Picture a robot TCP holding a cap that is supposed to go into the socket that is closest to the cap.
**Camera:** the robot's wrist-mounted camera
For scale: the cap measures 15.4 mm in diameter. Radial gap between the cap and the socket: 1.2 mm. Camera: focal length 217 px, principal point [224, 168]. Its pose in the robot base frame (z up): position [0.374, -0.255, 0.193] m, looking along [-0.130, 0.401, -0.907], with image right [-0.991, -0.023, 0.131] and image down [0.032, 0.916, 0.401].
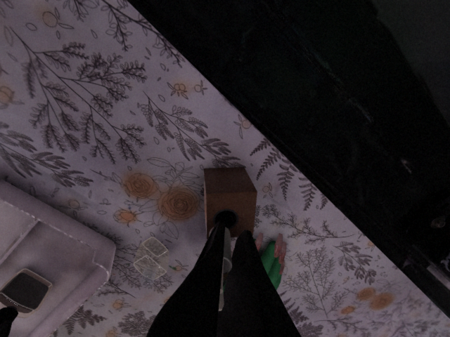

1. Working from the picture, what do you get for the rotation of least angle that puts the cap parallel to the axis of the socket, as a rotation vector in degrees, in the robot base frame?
[-1, -6, 0]
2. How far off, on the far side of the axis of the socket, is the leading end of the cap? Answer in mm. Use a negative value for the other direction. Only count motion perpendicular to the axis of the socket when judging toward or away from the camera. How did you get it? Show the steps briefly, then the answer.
Leading end at [219, 233], socket at [225, 219]
Gap along the axis ≈ 15.8 mm
Pushed straight in, it lands at [217, 220]
Its miss has a component of 1.2 px towards the camera
Scale that way ≈ 1.0 px/mm
Offset = 1.2 / 1.0 = 1.2 mm
Answer: -1.2
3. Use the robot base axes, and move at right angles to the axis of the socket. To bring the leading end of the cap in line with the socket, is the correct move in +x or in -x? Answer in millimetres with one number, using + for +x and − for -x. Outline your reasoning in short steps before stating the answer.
Move right ≈ 6.6 mm, along [-0.99, -0.17, 0.00]
Move away from the camera ≈ 1.2 mm, along [-0.17, 0.99, 0.00]
x: 6.6 × -0.99 + 1.2 × -0.17 = -6.7 mm
Answer: -6.7
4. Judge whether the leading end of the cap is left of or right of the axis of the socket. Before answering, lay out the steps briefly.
Leading end at [219, 233], socket at [225, 219]
Gap along the axis ≈ 15.8 mm
Pushed straight in, it lands at [217, 220]
Its miss has a component of 8.2 px left
Scale that way ≈ 1.24 px/mm
Offset = 8.2 / 1.24 = 6.6 mm
Answer: Left
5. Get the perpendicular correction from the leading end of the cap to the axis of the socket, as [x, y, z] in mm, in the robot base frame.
[-6.7, 0.1, 0.0]
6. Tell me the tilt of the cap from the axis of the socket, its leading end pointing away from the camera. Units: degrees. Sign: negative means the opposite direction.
+2
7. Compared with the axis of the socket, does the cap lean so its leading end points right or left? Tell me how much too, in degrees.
Right, 6°
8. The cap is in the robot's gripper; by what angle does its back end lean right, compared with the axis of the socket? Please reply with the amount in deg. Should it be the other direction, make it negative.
-6
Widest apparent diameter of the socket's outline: 22 px
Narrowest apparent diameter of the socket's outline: 18 px
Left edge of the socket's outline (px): [214, 222]
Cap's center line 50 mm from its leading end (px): [219, 296]
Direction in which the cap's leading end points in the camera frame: [-0.02, -0.39, 0.92]
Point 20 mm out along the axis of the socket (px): [229, 236]
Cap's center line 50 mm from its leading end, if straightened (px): [229, 296]
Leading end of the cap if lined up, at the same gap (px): [228, 232]
